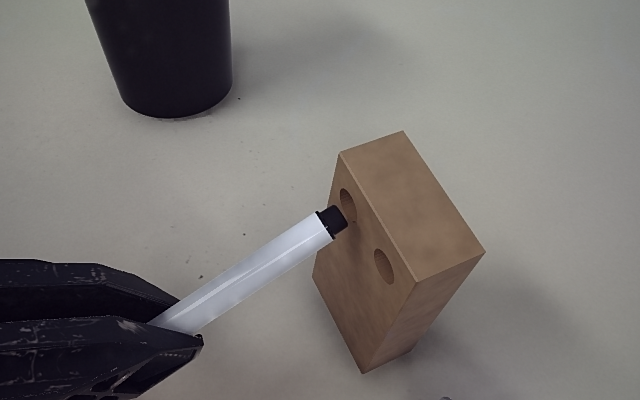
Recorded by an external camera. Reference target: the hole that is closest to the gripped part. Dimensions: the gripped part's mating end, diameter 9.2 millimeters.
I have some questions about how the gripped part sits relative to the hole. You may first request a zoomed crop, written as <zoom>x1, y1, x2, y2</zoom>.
<zoom>210, 130, 390, 310</zoom>
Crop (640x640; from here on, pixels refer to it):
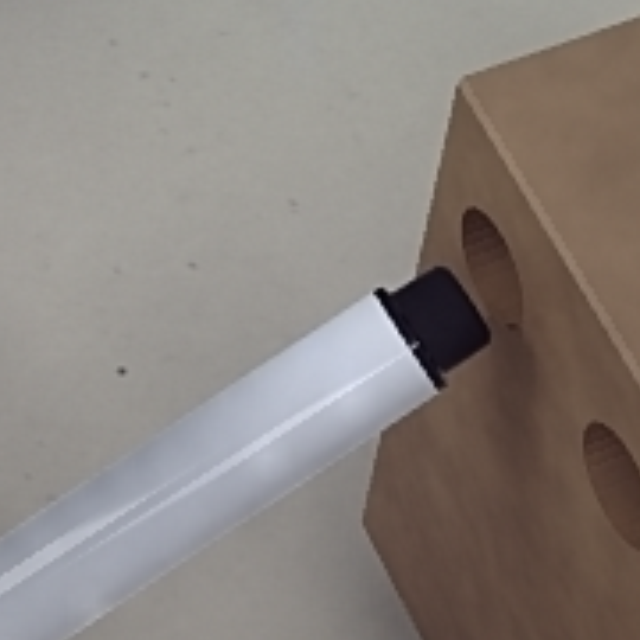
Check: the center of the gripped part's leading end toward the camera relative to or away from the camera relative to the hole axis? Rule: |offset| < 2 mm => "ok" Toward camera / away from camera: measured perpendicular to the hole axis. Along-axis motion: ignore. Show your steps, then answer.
Leading end at [469, 300], hole at [491, 268]
Gap along the axis ≈ 3.9 mm
Pushed straight in, it lands at [513, 283]
Its miss has a component of 15.7 px toward the camera
Scale that way ≈ 4.55 px/mm
Offset = 15.7 / 4.55 = 3.5 mm
Answer: Toward
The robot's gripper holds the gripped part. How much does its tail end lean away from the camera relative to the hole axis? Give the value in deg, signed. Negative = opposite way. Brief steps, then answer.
If it were straight, the gripped part would be seen about 70° from end-on
It's seen about 88° from end-on
Its tail end leans 88 - 70 = 18° away from the camera, so its leading end points toward the camera
Answer: 18
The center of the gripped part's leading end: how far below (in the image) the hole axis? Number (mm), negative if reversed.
1.7
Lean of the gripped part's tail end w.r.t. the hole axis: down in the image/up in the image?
Down
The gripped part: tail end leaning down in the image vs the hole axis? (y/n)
Yes
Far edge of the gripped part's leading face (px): [466, 297]
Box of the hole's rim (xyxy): [461, 207, 523, 329]
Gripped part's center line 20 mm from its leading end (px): [251, 444]
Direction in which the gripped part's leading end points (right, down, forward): [0.83, -0.55, 0.01]
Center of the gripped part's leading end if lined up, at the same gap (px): [448, 285]
